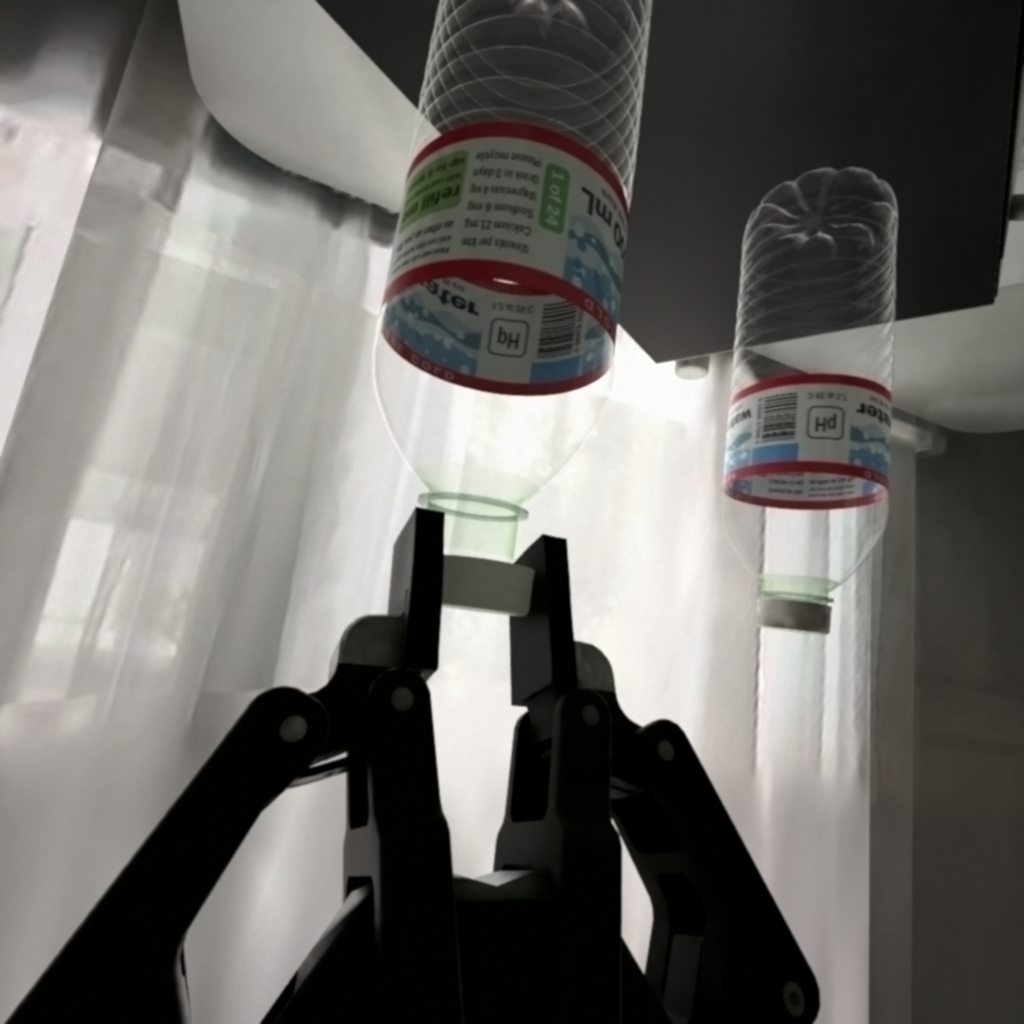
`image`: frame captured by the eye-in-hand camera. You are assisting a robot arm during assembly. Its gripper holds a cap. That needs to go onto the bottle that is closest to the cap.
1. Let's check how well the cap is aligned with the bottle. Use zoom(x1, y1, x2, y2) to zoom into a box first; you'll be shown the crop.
zoom(390, 400, 660, 670)
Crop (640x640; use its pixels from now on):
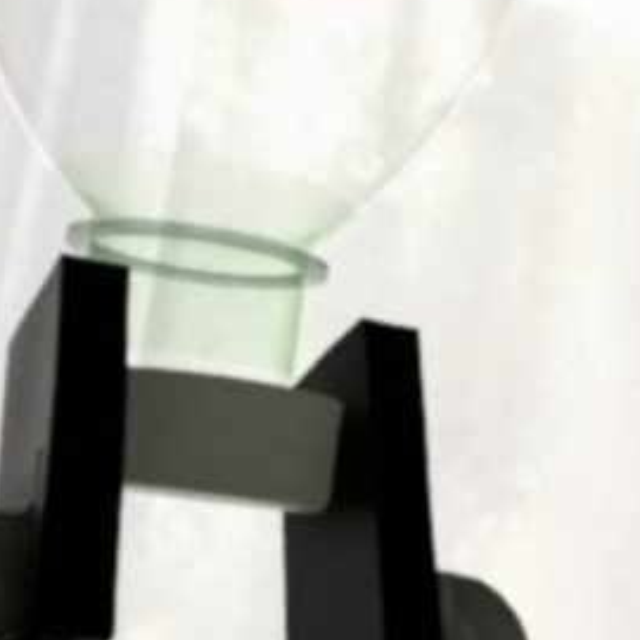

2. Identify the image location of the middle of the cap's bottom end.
[212, 389]

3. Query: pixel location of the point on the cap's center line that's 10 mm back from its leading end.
[199, 485]

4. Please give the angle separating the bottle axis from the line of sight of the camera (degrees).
79.6

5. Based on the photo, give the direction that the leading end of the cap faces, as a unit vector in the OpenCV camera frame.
[0.12, -0.97, 0.21]

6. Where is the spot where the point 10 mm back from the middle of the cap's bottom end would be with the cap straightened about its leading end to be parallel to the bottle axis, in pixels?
[197, 485]

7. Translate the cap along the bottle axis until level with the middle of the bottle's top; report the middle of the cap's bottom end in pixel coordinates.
[230, 270]

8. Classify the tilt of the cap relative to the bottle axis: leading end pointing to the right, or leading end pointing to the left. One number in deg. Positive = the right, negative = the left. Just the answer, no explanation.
-0.7

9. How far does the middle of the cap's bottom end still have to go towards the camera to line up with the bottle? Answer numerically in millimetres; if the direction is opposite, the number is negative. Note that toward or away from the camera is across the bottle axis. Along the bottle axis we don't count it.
+0.7

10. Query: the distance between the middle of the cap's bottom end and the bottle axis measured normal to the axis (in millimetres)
3.7
